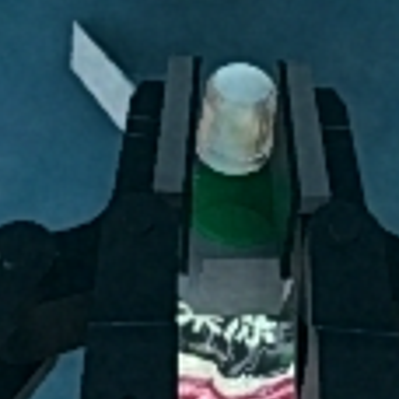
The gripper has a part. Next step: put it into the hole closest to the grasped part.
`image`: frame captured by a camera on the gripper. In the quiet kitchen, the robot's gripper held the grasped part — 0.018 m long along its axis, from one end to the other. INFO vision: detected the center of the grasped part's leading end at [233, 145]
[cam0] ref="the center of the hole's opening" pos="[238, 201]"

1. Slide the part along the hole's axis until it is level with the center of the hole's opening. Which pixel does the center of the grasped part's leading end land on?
[229, 169]

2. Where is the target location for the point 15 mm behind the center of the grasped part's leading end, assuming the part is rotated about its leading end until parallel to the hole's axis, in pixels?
[242, 88]

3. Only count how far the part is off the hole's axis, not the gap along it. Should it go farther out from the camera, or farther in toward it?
Farther in toward the camera, 8.9 mm.

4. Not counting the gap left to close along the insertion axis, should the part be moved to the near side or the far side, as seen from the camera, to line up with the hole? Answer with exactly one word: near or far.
near

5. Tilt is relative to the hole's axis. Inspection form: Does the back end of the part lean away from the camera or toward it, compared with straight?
The back end leans 6° toward the camera.

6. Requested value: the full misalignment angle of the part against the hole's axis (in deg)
6°
